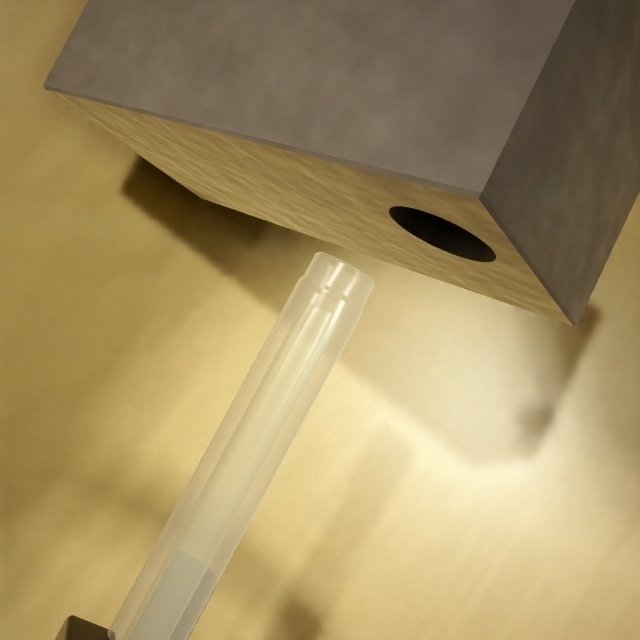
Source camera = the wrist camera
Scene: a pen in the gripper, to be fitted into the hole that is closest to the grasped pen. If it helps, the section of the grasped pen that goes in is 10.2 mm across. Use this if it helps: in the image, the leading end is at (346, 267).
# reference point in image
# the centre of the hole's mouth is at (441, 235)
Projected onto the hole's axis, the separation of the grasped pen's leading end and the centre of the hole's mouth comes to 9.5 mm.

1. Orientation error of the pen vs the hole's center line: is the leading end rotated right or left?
right

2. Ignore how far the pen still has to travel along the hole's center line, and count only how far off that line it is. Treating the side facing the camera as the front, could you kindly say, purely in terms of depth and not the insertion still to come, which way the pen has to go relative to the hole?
Toward the front

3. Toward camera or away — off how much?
2.5 mm away from the camera.

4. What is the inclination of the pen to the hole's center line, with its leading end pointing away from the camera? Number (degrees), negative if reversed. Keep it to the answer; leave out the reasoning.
-1

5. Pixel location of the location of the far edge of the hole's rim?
(433, 245)

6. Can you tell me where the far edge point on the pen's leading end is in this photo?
(345, 271)

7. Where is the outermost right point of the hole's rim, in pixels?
(494, 260)

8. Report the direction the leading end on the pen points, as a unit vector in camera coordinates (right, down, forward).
[0.47, -0.88, 0.04]

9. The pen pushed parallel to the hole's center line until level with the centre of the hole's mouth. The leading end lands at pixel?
(375, 208)

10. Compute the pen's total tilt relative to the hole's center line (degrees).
2
